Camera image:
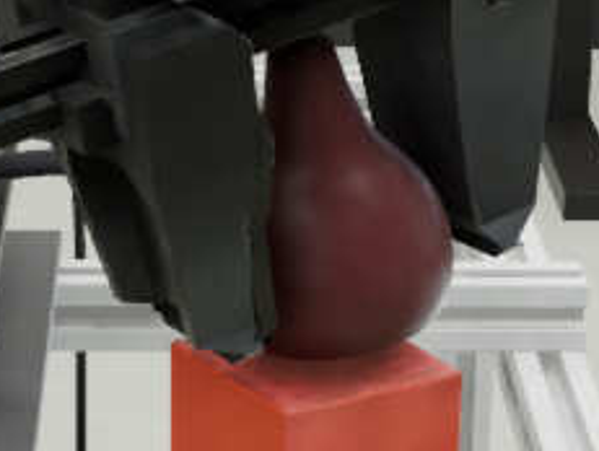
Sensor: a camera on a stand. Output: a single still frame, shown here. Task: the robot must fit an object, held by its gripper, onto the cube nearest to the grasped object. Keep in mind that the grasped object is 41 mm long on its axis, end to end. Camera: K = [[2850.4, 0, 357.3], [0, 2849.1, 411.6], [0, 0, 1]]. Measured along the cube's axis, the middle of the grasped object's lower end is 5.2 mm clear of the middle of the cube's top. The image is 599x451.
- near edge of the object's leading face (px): (340, 362)
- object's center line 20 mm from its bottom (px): (319, 179)
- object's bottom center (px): (339, 314)
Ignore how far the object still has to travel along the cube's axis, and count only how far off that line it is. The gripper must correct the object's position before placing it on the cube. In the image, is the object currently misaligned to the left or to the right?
To the right
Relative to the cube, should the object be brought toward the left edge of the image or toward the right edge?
It should be brought toward the left edge.
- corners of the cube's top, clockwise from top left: (168, 339), (351, 305), (469, 371), (279, 410)
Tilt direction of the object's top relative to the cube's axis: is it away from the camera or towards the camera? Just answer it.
towards
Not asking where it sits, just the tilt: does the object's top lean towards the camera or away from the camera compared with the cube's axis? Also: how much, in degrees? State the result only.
6 degrees towards
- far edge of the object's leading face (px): (338, 269)
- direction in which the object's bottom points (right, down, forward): [0.13, 0.88, 0.46]
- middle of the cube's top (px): (316, 355)
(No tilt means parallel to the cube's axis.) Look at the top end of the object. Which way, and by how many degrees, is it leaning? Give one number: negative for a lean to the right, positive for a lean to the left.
+9°
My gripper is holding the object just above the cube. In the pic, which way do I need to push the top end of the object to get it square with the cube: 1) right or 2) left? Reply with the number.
1
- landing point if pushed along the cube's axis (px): (339, 350)
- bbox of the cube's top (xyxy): [168, 305, 469, 410]
